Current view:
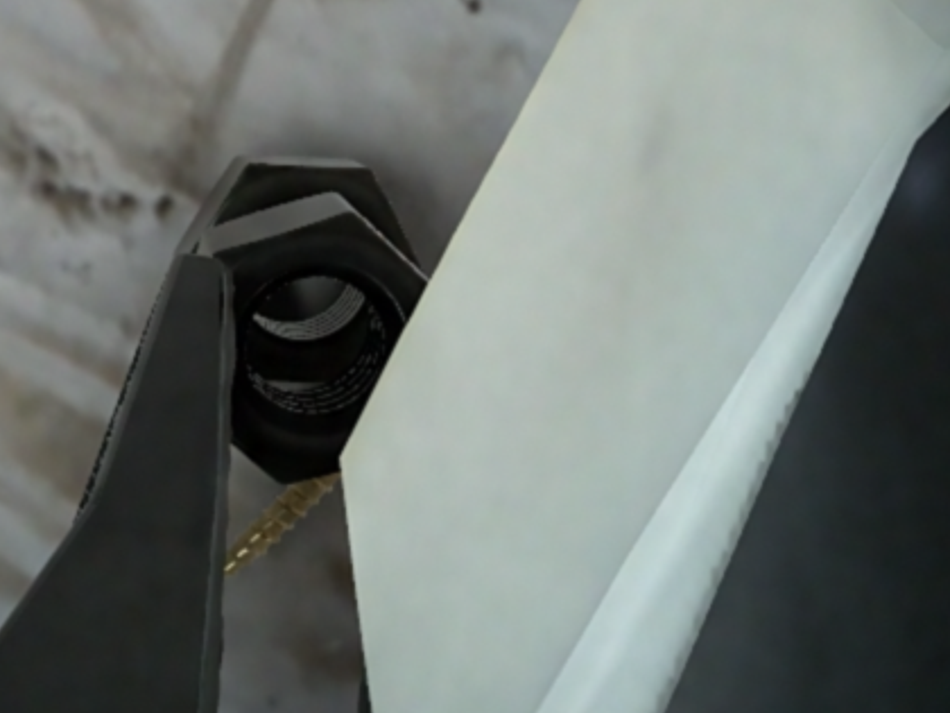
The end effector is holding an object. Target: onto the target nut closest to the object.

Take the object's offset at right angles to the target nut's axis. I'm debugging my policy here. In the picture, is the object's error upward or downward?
Downward
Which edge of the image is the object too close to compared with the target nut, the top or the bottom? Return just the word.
bottom
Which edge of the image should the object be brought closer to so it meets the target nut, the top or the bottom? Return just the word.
top
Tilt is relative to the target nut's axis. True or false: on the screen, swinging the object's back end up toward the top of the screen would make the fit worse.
False
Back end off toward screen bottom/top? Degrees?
Toward screen bottom, 4°
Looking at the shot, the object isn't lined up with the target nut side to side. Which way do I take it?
Right
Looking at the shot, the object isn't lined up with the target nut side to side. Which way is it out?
Left
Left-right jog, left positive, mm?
-2 mm
